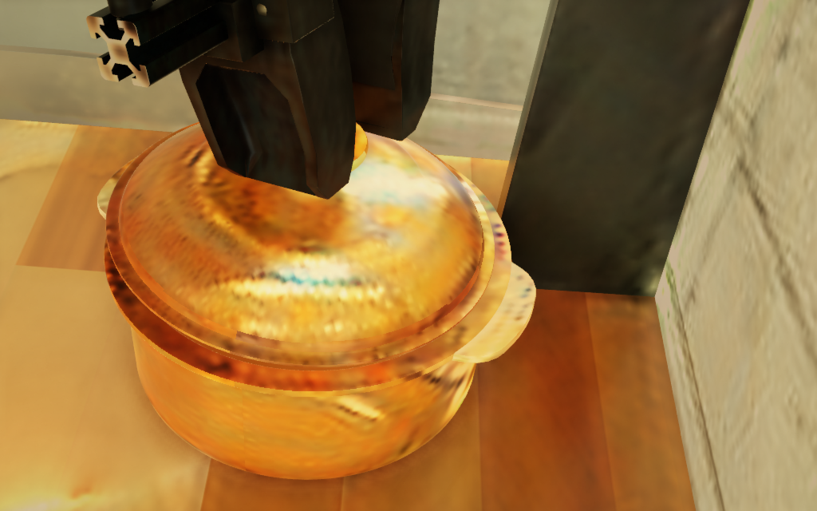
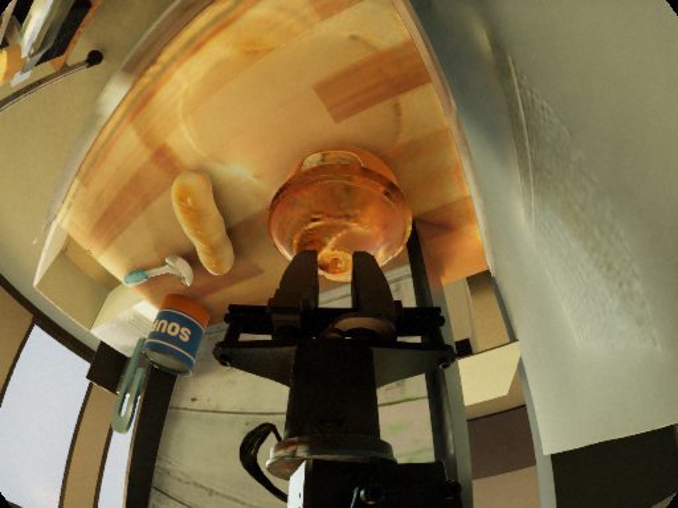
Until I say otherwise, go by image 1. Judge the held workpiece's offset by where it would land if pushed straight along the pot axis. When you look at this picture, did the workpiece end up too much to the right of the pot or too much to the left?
left
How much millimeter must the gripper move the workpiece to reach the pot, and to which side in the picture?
1 mm to the right
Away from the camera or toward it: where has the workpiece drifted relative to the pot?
Toward it
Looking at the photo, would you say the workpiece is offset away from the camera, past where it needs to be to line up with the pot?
No
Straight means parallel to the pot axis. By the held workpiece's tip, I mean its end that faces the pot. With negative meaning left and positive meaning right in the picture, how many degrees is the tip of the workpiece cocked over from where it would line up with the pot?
-4°
